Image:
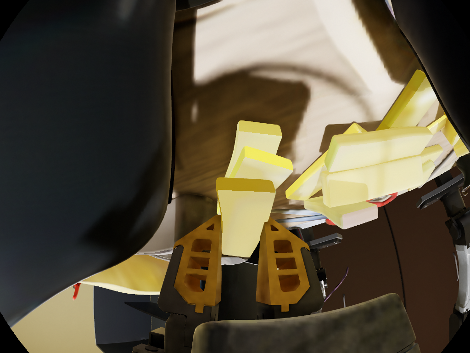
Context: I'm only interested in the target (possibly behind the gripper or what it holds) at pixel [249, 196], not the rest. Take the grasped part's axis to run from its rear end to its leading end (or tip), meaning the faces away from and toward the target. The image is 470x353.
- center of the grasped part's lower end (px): (240, 223)
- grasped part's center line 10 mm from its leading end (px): (240, 235)
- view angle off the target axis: 65 degrees
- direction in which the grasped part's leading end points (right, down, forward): [0.01, -0.72, 0.70]
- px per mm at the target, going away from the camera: 0.6
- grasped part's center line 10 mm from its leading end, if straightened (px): (242, 236)
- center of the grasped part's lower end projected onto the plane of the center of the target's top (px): (239, 208)
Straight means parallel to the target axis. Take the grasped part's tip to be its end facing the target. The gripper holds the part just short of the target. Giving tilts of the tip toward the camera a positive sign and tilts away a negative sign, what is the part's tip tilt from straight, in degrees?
-13°
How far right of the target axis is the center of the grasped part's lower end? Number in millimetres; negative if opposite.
-7.8
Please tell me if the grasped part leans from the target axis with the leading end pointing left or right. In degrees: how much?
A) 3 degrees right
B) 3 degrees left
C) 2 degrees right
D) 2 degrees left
A
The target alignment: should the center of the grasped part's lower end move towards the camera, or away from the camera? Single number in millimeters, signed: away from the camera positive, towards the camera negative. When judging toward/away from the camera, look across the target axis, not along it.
-20.6
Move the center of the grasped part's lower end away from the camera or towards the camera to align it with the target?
towards
